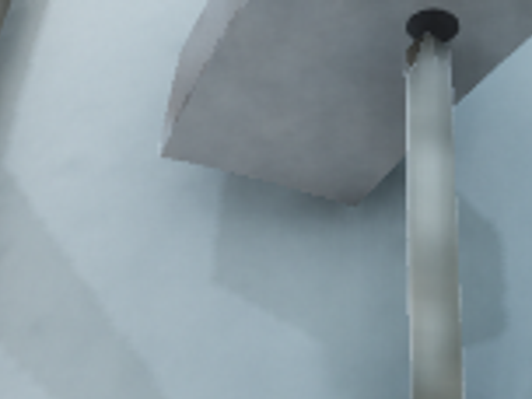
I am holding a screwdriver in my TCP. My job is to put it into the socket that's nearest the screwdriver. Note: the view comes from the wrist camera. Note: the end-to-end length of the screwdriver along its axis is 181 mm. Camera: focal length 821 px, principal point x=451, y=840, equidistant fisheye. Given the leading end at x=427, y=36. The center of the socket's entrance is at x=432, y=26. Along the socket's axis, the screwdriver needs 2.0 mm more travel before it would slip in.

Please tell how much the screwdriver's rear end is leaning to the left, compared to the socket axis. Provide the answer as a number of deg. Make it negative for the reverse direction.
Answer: 0
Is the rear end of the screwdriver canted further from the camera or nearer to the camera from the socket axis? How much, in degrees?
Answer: 6° further
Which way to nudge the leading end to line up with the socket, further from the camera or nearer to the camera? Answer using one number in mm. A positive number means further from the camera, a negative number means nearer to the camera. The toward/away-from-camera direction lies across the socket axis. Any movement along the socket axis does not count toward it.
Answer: -0.2
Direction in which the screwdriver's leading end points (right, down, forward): [-0.03, -0.99, -0.16]
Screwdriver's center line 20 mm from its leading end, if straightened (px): x=429, y=137
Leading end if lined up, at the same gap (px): x=433, y=35
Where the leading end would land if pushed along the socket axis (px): x=427, y=27
